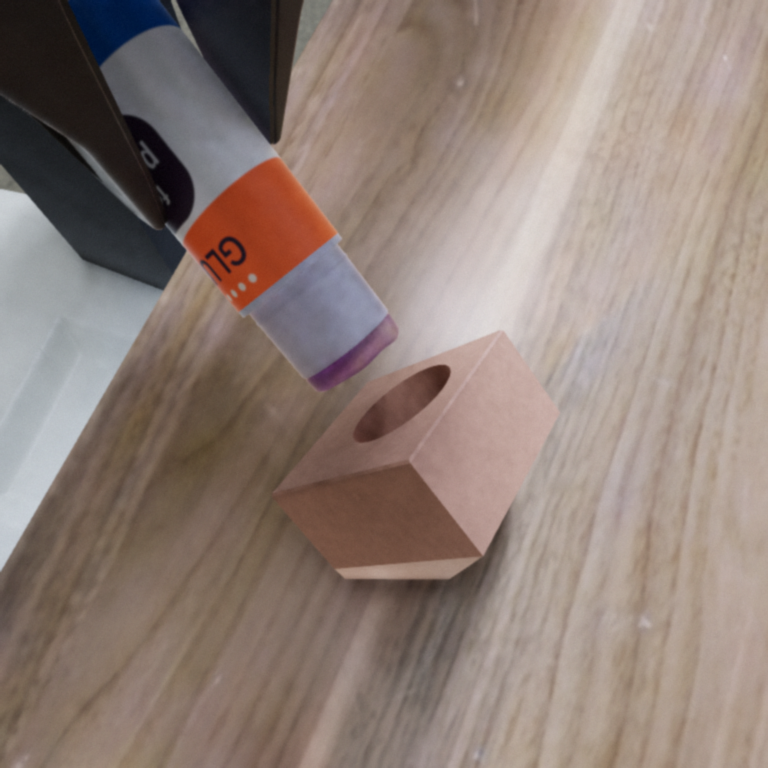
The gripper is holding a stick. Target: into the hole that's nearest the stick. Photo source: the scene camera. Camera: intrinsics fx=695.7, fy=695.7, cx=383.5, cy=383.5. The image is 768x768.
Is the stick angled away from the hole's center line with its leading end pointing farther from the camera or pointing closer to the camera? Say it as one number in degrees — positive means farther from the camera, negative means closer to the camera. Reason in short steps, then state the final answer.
If it were straight, the stick would be seen about 77° from end-on
It's seen about 81° from end-on
Its back end leans 81 - 77 = 4° farther from the camera, so its leading end points closer to the camera
Answer: -4
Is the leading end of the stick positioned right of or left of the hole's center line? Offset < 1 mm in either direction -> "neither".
Left
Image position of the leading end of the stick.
(361, 363)
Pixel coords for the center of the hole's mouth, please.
(400, 402)
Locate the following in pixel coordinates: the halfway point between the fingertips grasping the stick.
(215, 176)
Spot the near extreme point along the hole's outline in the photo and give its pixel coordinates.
(412, 417)
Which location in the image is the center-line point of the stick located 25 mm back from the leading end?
(290, 274)
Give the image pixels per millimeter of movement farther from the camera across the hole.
1.3
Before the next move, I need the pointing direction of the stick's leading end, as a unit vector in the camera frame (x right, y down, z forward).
[0.61, 0.77, 0.21]
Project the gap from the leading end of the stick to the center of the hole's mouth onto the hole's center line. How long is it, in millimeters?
13.0 mm
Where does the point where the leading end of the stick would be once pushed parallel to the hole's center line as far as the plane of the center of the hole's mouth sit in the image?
(395, 407)
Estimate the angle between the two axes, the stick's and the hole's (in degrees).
3
